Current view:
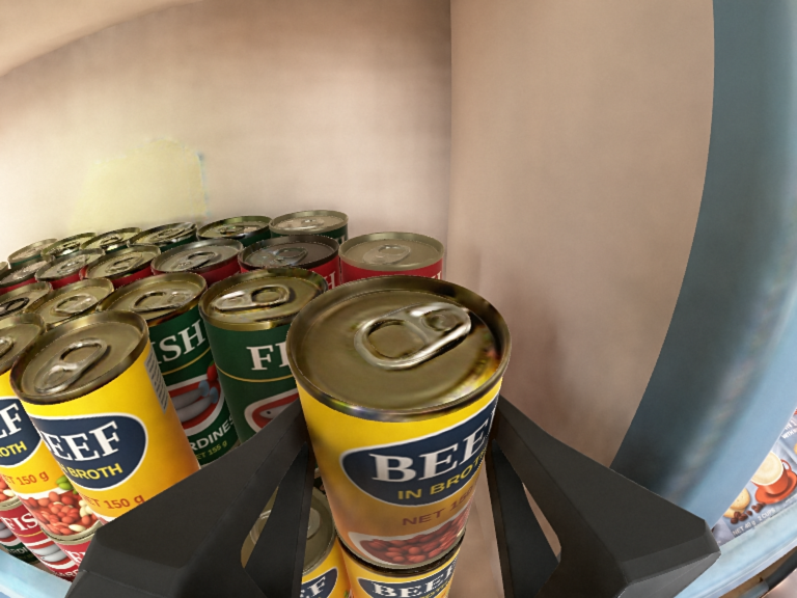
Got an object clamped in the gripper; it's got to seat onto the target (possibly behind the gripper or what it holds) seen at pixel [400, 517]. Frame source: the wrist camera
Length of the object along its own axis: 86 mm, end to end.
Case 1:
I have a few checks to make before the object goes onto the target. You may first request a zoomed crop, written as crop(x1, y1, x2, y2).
crop(150, 158, 590, 598)
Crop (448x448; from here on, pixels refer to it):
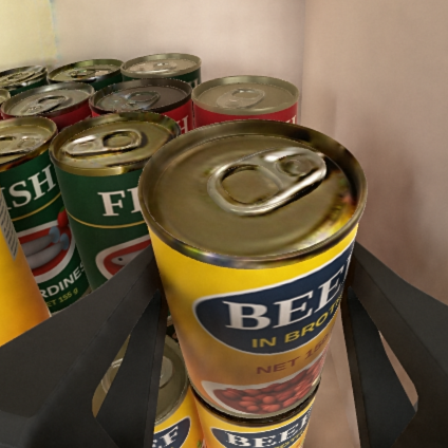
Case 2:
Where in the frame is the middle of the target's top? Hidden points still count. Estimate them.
[254, 366]
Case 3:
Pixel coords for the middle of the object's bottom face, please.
[254, 355]
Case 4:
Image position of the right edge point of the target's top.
[321, 364]
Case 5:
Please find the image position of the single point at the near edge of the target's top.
[254, 425]
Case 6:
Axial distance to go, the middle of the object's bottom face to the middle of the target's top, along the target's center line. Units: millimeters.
8.3 mm
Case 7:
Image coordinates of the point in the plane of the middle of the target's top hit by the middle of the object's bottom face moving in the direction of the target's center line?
[254, 367]
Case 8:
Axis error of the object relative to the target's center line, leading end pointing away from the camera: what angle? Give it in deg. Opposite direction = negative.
6.2
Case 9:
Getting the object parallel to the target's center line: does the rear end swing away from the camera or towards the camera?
Away
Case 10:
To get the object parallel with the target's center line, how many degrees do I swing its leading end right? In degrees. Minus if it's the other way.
-0.2
